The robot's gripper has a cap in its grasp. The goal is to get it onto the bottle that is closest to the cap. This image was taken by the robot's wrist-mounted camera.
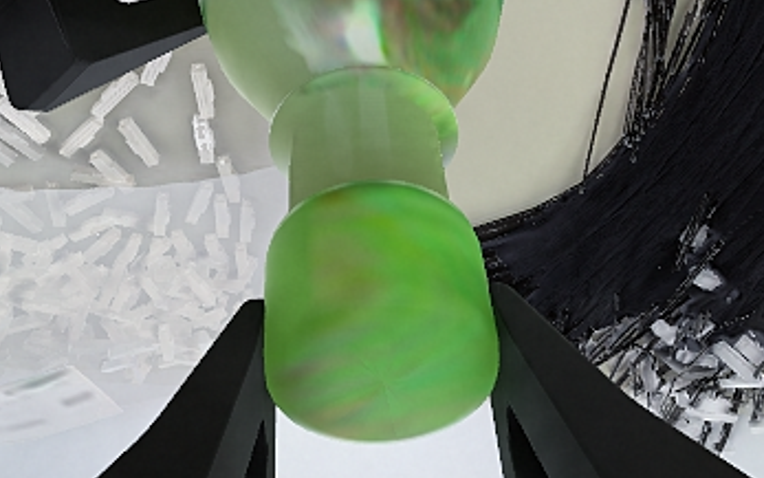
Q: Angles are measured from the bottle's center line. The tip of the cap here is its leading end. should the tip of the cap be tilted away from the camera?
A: no
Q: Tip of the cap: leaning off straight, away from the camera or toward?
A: Away
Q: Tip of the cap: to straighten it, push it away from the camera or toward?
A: Toward
